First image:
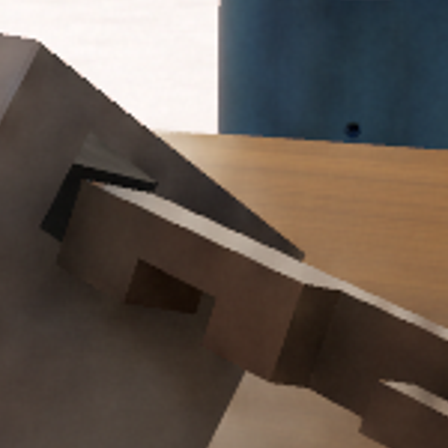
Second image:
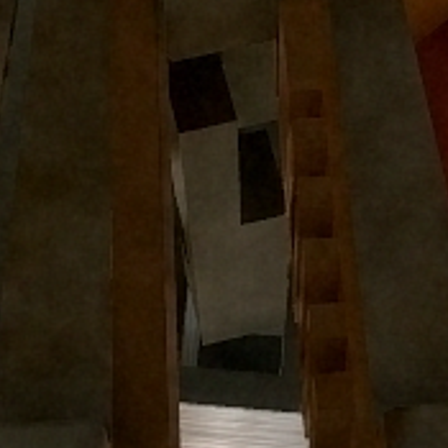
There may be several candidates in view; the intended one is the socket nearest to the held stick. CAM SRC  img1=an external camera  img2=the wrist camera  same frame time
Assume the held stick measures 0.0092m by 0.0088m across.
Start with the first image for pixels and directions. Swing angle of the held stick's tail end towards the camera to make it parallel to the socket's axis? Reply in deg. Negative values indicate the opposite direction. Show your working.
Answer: If it were straight, the held stick would be seen about 43° from end-on
It's seen about 42° from end-on
Its tail end leans 43 - 42 = 1° towards the camera, so its leading end points away from the camera
Answer: -1
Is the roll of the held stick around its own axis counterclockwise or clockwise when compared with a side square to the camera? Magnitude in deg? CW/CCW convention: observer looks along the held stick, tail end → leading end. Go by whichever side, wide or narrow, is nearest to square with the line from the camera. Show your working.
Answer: Across its leading end, its midline runs from [90, 271] to [118, 186]
Square to the camera, that would run from [83, 269] to [124, 189]
So it's rolled about 12° counterclockwise
Answer: Counterclockwise, 12°
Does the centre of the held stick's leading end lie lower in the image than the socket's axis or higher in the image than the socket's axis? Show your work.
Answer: Leading end at [104, 229], socket at [100, 205]
Gap along the axis ≈ 2.0 mm
Pushed straight in, it lands at [91, 225]
Its miss has a component of 22.0 px down in the image
Scale that way ≈ 10.1 px/mm
Offset = 22.0 / 10.1 = 2.2 mm
Answer: Lower
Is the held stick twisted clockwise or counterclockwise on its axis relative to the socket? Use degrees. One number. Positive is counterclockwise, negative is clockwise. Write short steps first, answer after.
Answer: Across its leading end, its midline runs from [90, 271] to [118, 186]
Matched to the socket, that would run from [80, 267] to [128, 191]
So it's rolled about 19° counterclockwise
Answer: 19
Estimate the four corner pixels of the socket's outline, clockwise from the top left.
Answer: [89, 131], [158, 183], [109, 276], [39, 227]
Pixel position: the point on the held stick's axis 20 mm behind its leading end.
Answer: [239, 297]
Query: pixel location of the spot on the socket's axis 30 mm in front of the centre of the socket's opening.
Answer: [329, 267]
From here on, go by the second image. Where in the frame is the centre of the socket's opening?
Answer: [234, 321]
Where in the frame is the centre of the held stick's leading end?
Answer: [234, 298]
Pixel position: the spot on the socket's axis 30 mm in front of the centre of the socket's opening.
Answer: [230, 253]
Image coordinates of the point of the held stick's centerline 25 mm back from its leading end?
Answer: [230, 207]
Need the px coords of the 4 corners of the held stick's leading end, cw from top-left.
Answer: [184, 271], [265, 252], [285, 325], [202, 345]
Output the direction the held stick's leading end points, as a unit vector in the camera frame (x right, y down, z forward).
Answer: [0.01, 0.47, 0.88]
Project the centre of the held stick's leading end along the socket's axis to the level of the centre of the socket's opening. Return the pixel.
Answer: [234, 302]
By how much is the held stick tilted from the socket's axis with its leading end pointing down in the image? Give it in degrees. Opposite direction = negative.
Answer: 7
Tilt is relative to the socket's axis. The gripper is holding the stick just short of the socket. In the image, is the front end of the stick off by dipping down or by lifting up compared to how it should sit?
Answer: down
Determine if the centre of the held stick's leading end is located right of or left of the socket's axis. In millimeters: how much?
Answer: 0.0 mm
